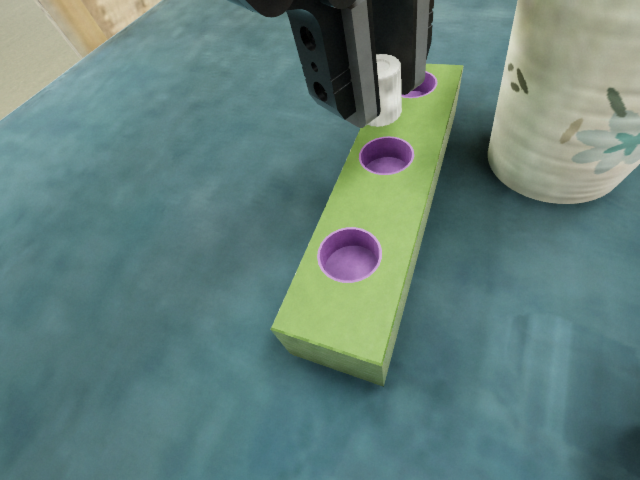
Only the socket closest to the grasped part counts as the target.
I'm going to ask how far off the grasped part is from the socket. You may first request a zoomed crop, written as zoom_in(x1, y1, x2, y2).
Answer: zoom_in(280, 40, 450, 210)
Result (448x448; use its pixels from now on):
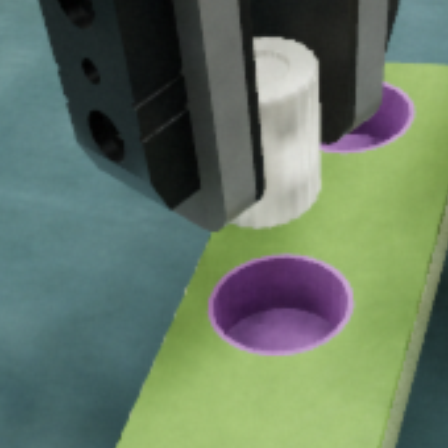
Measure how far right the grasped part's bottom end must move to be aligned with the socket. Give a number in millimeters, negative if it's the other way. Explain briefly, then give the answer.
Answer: Bottom at (263, 192), socket at (279, 303)
Gap along the axis ≈ 19.4 mm
Pushed straight in, it lands at (266, 299)
Its miss has a component of 13.1 px left
Scale that way ≈ 6.68 px/mm
Offset = 13.1 / 6.68 = 2.0 mm
Final answer: 2.0
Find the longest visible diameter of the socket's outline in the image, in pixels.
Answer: 136
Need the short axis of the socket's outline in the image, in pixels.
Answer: 93
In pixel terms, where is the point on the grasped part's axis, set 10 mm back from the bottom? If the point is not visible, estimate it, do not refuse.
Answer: (260, 126)
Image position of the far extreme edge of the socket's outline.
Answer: (278, 257)
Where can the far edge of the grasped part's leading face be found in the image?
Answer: (262, 157)
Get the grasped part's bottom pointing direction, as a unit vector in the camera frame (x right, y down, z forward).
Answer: [0.17, 0.53, 0.83]
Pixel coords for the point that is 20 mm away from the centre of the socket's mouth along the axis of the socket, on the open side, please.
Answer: (278, 191)
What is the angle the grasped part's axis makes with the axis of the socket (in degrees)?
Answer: 1
